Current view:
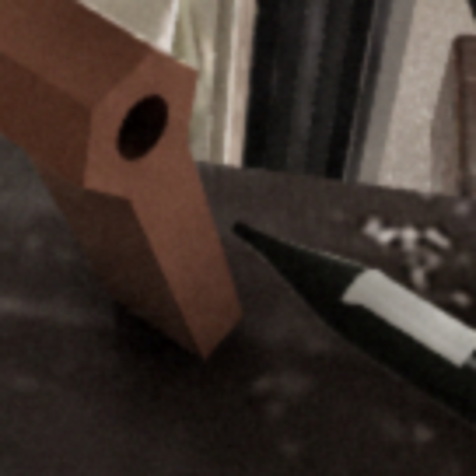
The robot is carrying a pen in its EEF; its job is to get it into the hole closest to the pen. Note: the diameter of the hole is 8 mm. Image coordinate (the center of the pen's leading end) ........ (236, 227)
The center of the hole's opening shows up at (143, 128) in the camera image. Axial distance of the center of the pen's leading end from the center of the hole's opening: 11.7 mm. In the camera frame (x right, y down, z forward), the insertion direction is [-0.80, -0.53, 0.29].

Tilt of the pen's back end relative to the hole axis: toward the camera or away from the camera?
toward
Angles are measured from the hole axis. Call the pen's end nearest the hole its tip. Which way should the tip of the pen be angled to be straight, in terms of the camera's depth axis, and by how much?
Toward the camera, 4°
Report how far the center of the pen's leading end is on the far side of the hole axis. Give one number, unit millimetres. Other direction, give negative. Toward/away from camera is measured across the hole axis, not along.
+9
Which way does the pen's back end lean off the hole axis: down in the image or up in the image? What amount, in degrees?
0°
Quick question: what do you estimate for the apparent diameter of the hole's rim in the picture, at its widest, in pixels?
73 px
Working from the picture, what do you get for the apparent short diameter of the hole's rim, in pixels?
41 px
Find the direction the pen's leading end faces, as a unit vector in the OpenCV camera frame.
[-0.78, -0.51, 0.36]
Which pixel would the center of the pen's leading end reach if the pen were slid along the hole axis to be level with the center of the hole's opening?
(161, 178)
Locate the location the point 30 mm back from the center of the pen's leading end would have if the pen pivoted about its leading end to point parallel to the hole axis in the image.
(449, 365)
